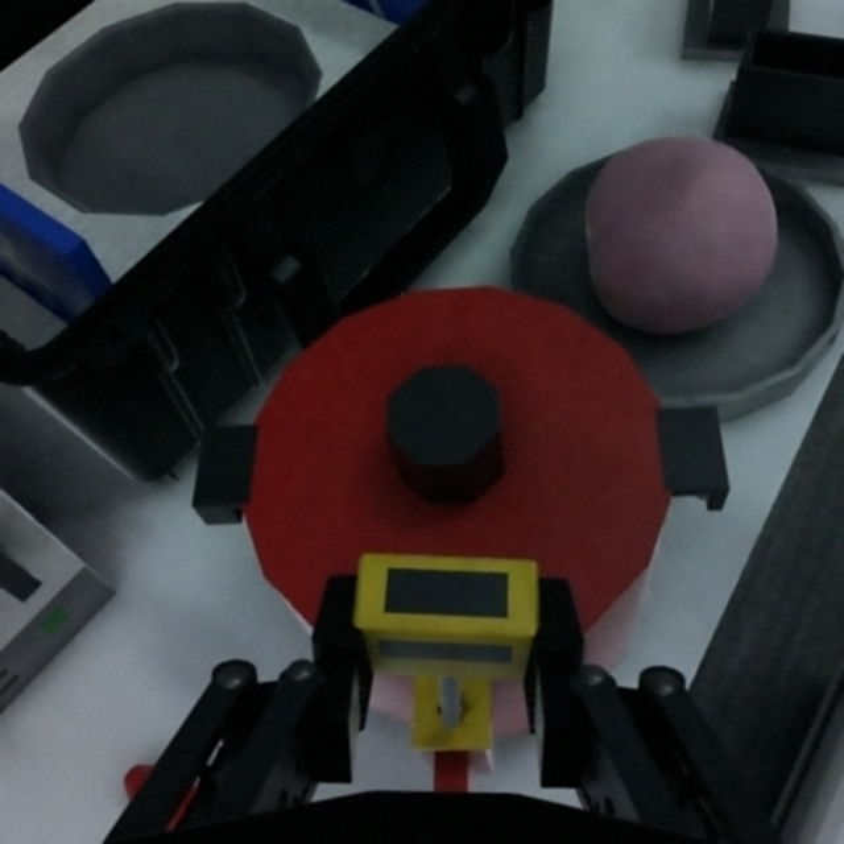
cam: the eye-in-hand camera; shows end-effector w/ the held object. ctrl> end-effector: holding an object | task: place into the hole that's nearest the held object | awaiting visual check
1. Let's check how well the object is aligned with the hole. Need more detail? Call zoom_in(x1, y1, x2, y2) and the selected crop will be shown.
zoom_in(390, 650, 530, 790)
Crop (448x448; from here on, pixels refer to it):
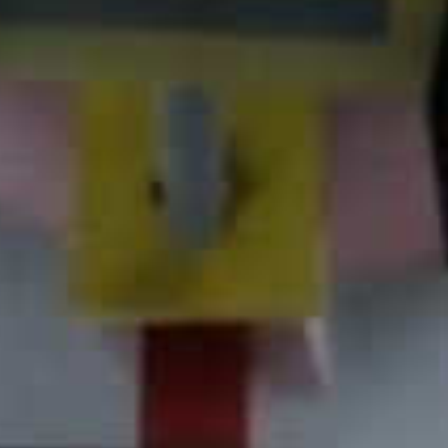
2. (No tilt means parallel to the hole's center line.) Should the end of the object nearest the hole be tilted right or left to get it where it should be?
right
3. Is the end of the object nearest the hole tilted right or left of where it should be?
left
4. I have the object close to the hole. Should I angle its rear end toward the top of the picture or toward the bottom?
Bottom
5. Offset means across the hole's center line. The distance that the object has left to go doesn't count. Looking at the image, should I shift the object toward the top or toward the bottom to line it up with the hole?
Shift it toward the top of the image.
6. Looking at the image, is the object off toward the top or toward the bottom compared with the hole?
It's off toward the bottom of the image.
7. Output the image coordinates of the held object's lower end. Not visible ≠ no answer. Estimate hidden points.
[194, 247]
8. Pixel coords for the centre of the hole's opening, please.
[195, 184]
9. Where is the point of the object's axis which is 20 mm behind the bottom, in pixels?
[191, 155]
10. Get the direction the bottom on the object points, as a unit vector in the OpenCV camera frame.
[0.04, 0.57, 0.82]
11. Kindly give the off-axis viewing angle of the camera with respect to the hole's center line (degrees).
14.2°
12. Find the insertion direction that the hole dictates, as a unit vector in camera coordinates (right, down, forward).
[0.12, 0.50, 0.86]
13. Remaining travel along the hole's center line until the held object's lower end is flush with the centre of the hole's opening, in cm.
Can't tell exactly when looking along the axis: roughly 0.00 to 1.30 cm. A side view would help.
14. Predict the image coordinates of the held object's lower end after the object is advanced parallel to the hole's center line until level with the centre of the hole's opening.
[197, 253]
